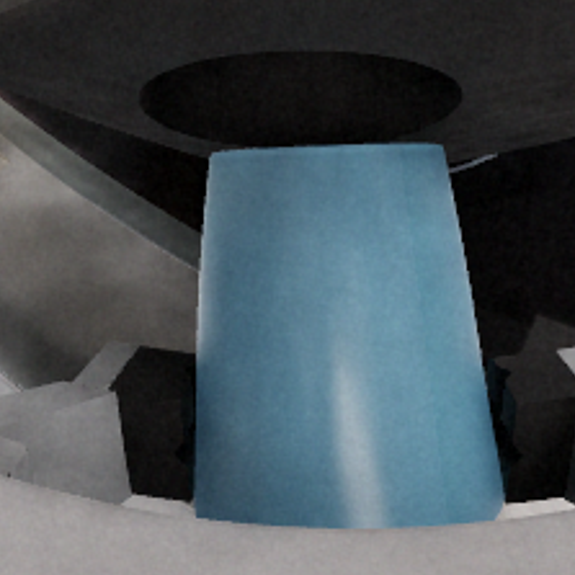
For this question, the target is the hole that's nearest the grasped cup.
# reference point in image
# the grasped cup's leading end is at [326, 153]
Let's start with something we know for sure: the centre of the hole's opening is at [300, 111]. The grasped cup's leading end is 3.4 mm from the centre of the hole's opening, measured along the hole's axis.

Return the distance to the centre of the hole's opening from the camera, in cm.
8.0 cm

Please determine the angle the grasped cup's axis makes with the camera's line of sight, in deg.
86.7

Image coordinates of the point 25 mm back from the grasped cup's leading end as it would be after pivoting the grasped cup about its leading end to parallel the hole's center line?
[336, 335]

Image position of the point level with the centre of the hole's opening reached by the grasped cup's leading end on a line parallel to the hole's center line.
[325, 129]

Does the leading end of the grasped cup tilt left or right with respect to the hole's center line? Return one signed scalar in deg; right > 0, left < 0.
-0.3

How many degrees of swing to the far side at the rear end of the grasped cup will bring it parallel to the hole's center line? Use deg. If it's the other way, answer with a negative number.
-9.8

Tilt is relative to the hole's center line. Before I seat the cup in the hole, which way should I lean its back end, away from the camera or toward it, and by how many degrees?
Toward the camera, by 9.8 degrees.

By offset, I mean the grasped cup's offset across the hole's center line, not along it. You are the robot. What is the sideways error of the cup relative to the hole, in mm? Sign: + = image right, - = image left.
+3.2 mm

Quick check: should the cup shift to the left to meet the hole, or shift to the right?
It should shift to the left.

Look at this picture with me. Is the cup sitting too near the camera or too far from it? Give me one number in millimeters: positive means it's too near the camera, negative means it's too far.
-8.7 mm

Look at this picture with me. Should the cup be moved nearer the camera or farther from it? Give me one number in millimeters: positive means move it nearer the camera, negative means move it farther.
+8.7 mm

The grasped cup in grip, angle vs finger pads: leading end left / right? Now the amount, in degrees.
3.6° left
